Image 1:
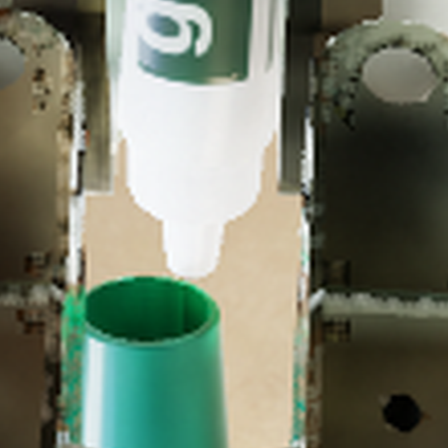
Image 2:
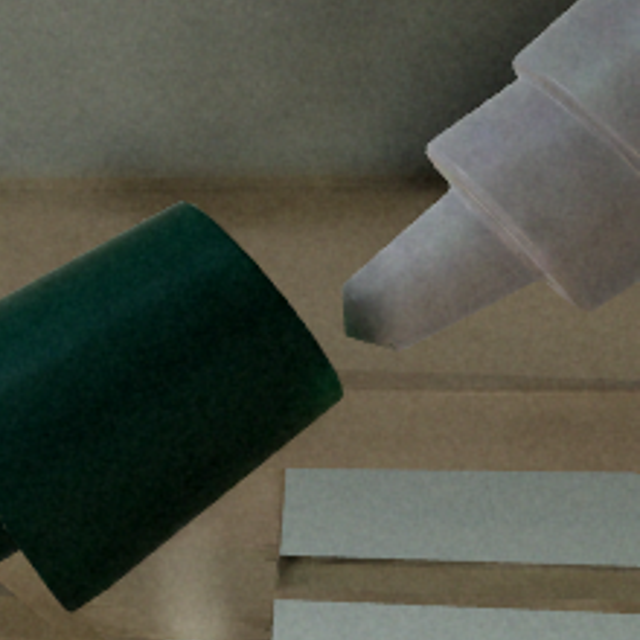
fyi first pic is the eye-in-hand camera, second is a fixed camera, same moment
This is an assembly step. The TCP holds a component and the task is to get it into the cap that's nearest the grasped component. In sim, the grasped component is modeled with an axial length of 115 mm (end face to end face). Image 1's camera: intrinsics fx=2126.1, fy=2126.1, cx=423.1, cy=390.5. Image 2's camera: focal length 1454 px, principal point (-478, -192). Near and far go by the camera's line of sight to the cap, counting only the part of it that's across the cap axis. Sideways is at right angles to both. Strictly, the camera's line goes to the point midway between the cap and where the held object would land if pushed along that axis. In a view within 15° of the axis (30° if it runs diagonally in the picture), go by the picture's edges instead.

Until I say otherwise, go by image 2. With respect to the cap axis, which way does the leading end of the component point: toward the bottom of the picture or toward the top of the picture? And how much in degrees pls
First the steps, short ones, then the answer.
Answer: Leading end at (345, 335)
10 mm back along its center line: (473, 248)
If it were straight, that would be at (470, 253)
The difference has a component of 3.7 px toward the top of the picture
At about 17.89 px/mm, that's 3.7 / 17.89 = 0.2 mm
Its rear end leans asin(0.2 / 10) = 1° that way, so its leading end points toward the bottom of the picture
So: down, 1 degree
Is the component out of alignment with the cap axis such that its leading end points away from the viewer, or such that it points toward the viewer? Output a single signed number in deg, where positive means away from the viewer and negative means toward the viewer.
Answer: 13
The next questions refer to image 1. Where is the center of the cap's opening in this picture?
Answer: (146, 309)
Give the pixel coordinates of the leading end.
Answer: (191, 276)
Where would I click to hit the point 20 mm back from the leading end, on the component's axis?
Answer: (197, 122)
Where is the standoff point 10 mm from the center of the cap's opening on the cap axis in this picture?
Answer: (147, 222)
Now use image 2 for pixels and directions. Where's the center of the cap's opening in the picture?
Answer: (260, 295)
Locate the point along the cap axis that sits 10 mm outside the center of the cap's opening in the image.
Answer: (383, 213)
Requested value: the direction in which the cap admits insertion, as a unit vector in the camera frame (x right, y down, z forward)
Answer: [-0.82, 0.57, 0.04]
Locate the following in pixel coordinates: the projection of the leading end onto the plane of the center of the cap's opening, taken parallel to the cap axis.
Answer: (309, 359)
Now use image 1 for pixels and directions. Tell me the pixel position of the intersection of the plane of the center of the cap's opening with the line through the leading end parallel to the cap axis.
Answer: (190, 300)
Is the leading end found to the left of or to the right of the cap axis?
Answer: right
